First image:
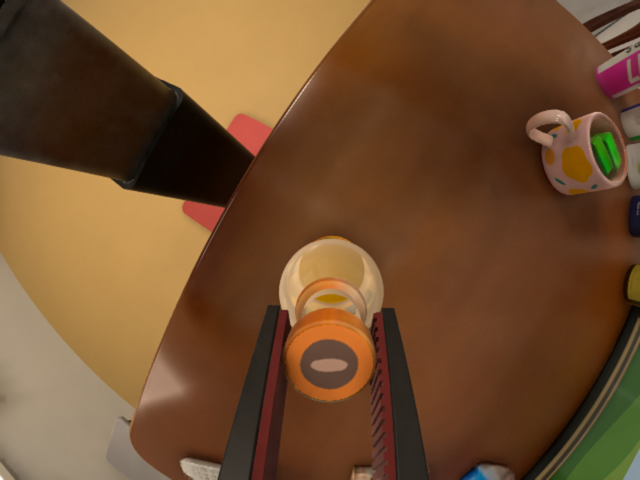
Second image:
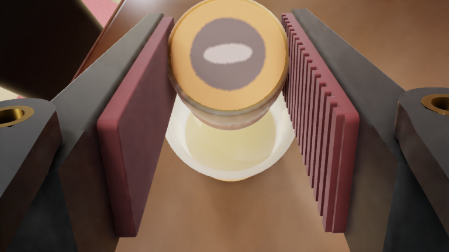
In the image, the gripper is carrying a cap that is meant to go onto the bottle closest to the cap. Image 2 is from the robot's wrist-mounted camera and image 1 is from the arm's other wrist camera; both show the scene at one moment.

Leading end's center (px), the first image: (329, 348)
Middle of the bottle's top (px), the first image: (331, 315)
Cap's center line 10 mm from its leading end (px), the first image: (329, 360)
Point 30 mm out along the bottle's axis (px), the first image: (330, 339)
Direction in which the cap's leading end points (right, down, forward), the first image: [0.05, -0.05, 1.00]
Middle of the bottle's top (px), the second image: (229, 79)
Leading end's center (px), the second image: (228, 68)
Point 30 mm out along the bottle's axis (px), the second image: (229, 52)
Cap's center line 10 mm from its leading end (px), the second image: (228, 57)
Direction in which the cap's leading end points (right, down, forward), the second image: [0.03, 0.13, 0.99]
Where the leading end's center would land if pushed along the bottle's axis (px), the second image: (229, 91)
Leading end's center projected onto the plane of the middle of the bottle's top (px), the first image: (330, 324)
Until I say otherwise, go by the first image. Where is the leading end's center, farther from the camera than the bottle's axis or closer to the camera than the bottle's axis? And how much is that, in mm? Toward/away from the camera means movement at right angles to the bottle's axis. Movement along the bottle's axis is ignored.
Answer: Farther, 4.3 mm
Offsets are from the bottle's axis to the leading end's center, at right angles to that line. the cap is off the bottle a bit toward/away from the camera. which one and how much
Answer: away, 4.3 mm
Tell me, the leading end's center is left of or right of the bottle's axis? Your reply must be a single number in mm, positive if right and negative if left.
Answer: -0.2
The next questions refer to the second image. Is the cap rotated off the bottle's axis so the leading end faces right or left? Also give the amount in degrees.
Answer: Right, 0.6°
